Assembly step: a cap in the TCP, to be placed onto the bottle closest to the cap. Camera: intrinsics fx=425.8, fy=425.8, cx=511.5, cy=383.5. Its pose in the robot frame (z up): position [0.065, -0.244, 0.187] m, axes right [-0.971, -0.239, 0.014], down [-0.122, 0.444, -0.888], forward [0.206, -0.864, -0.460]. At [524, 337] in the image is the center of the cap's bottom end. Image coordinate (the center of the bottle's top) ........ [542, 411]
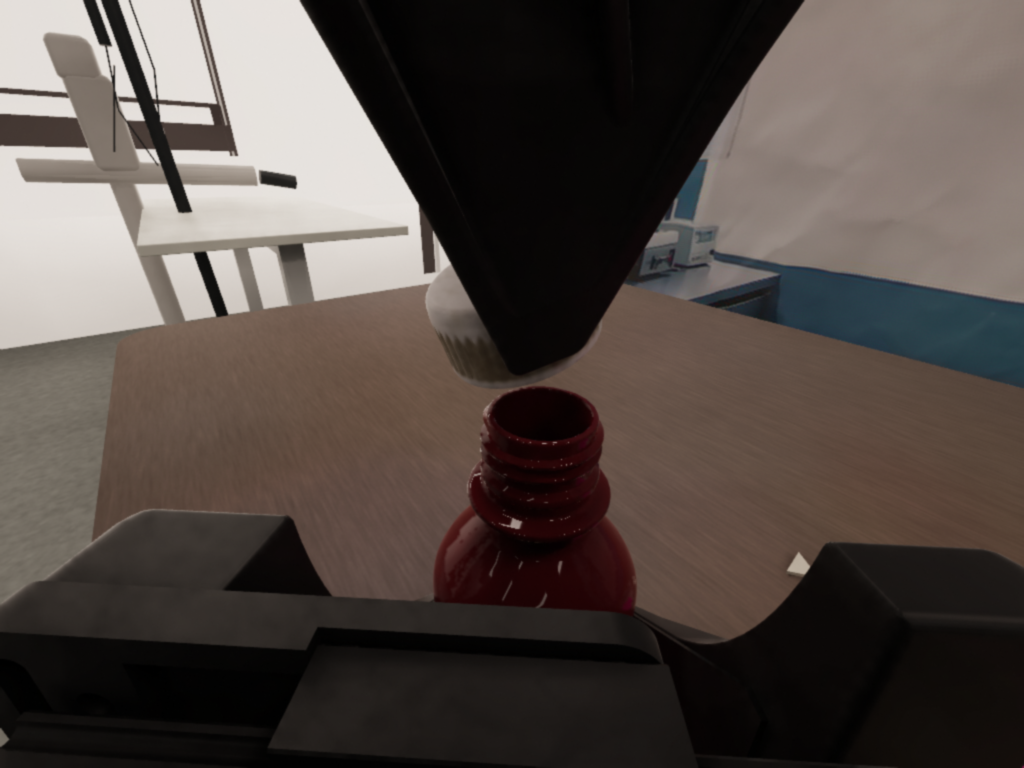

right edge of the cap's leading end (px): [602, 320]
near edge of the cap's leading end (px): [526, 386]
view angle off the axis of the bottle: 59°
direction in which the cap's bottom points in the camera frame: [0.30, 0.74, 0.60]
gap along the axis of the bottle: 17.3 mm
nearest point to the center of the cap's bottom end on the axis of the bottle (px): [546, 336]
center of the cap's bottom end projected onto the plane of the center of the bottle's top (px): [522, 413]
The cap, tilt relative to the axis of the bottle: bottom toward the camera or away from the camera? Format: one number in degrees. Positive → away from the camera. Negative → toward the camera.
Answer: +13
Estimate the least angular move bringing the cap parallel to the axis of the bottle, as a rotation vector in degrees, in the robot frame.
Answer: [15, -15, 0]
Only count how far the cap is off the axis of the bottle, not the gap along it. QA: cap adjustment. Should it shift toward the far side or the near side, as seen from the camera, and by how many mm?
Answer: Far side, 1.0 mm
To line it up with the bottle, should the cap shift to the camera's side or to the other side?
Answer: the other side
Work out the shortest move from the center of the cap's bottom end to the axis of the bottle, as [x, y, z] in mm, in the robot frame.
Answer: [-4.1, -1.8, 0.0]
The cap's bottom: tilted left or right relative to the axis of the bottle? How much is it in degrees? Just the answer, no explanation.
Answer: right, 17°
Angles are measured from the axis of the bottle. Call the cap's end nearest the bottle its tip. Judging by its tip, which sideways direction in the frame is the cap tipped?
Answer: Right
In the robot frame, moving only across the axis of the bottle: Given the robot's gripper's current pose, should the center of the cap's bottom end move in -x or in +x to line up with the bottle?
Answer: -x
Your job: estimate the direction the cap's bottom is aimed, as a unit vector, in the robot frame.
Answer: [-0.26, -0.26, -0.93]
